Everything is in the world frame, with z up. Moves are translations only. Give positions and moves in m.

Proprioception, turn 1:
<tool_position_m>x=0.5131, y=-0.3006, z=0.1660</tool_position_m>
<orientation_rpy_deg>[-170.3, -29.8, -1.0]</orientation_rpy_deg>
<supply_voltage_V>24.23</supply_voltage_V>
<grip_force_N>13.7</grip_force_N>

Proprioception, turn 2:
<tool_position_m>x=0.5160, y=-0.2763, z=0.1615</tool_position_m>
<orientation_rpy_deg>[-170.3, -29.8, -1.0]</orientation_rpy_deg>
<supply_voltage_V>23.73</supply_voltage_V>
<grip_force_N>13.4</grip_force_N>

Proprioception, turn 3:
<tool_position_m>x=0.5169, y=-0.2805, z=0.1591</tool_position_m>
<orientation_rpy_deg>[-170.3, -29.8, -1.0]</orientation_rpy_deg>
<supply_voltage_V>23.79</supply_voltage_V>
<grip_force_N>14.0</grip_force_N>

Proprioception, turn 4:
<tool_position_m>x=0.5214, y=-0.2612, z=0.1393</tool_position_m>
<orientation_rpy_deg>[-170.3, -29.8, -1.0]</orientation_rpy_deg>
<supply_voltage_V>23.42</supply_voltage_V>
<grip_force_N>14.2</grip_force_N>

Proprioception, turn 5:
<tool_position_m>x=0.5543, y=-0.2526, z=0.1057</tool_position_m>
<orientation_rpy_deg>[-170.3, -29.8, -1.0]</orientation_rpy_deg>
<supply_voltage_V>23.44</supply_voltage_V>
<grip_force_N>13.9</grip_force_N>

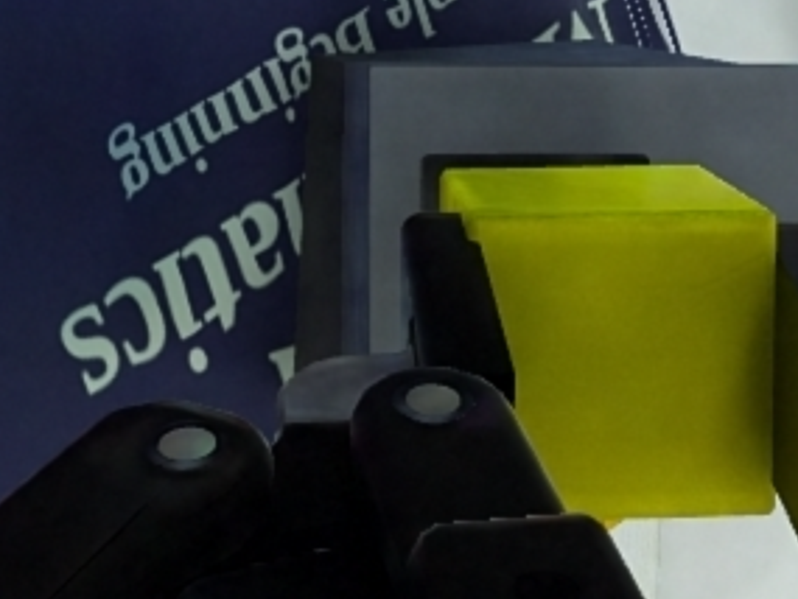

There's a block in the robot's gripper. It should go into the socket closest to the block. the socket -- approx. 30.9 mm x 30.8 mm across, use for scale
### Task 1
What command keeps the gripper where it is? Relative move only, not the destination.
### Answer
x=0.0000, y=0.0000, z=0.0000
